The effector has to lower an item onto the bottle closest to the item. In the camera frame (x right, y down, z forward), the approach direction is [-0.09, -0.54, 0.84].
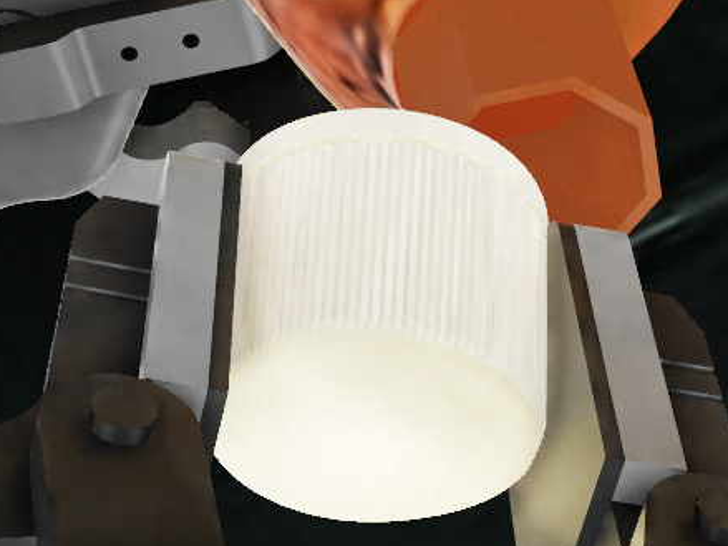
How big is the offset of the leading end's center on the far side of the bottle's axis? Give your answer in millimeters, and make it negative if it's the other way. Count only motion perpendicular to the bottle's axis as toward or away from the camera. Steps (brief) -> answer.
Leading end at (385, 211), bottle at (540, 182)
Gap along the axis ≈ 4.7 mm
Pushed straight on, it lands at (379, 181)
Its miss has a component of 37.2 px towards the camera
Scale that way ≈ 8.27 px/mm
Offset = 37.2 / 8.27 = 4.5 mm
Final answer: -4.5

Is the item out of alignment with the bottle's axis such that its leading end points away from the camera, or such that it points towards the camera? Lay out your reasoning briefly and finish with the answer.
Leading end at (385, 211)
20 mm back along its center line: (375, 387)
If it were straight, that would be at (411, 352)
The difference has a component of 31.3 px away from the camera
At about 8.66 px/mm, that's 31.3 / 8.66 = 3.6 mm
Its rear end leans asin(3.6 / 20) = 10° that way, so its leading end points towards the camera
Final answer: Towards

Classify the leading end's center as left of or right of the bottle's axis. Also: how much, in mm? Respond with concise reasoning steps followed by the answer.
Leading end at (385, 211), bottle at (540, 182)
Gap along the axis ≈ 4.7 mm
Pushed straight on, it lands at (379, 181)
Its miss has a component of 156.4 px left
Scale that way ≈ 10.43 px/mm
Offset = 156.4 / 10.43 = 15.0 mm
Final answer: Left, 15.0 mm

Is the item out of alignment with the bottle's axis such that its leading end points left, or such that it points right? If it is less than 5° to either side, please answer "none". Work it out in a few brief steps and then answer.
Leading end at (385, 211)
20 mm back along its center line: (375, 387)
If it were straight, that would be at (411, 352)
The difference has a component of 44.5 px left
At about 11.45 px/mm, that's 44.5 / 11.45 = 3.9 mm
Its rear end leans asin(3.9 / 20) = 11° that way, so its leading end points right
Final answer: Right
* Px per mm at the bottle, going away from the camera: 8.2
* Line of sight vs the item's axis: 50°
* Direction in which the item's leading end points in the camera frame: [0.07, -0.71, 0.70]
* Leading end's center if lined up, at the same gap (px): (549, 212)
